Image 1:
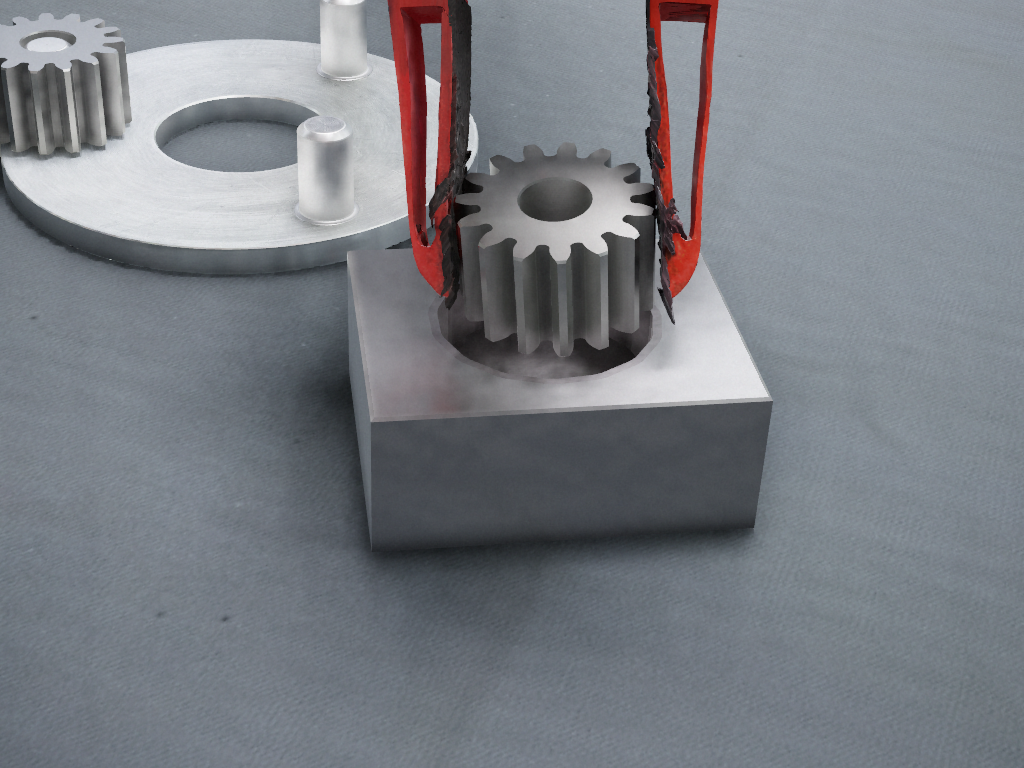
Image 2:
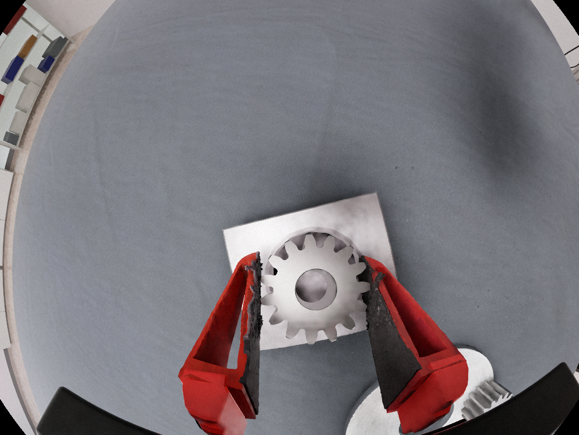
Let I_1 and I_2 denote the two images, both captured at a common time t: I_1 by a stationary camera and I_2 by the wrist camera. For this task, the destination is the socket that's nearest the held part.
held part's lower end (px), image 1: (558, 293)
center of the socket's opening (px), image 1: (545, 318)
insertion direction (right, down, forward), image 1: [-0.04, 0.83, 0.56]
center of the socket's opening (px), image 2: (315, 278)
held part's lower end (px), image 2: (311, 286)
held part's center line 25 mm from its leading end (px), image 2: (316, 289)
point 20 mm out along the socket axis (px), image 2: (316, 285)
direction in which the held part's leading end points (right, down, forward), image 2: [0.02, 0.25, 0.97]
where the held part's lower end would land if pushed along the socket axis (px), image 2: (311, 285)
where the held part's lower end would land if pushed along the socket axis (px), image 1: (557, 311)
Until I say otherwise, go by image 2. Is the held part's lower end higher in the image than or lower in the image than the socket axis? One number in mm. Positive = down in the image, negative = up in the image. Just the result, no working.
3.4
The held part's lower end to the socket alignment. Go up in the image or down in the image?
up
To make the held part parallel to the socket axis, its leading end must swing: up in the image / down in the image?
up
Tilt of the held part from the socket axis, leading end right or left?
left
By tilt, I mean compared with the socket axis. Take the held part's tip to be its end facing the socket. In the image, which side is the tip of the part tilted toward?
Left
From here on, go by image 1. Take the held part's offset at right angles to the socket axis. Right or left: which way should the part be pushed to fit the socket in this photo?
It should be pushed to the left.
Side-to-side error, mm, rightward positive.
2.4 mm
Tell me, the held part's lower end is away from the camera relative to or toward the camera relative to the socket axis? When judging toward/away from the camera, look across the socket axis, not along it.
away
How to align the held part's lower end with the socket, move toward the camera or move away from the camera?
toward
